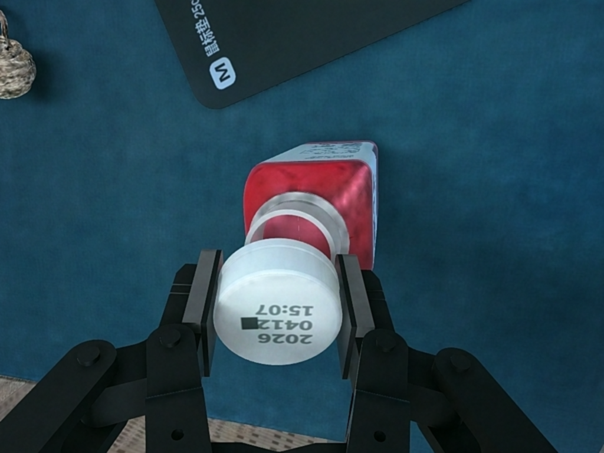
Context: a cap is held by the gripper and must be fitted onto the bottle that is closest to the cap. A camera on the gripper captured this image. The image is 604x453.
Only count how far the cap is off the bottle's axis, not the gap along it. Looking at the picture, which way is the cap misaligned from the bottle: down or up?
Down

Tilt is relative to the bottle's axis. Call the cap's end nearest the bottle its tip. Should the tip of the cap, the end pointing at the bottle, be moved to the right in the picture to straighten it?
Yes

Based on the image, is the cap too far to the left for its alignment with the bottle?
Yes

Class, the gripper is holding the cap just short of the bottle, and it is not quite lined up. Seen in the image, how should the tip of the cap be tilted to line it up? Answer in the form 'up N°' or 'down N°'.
down 18°

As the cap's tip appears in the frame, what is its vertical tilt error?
Tip tilted up
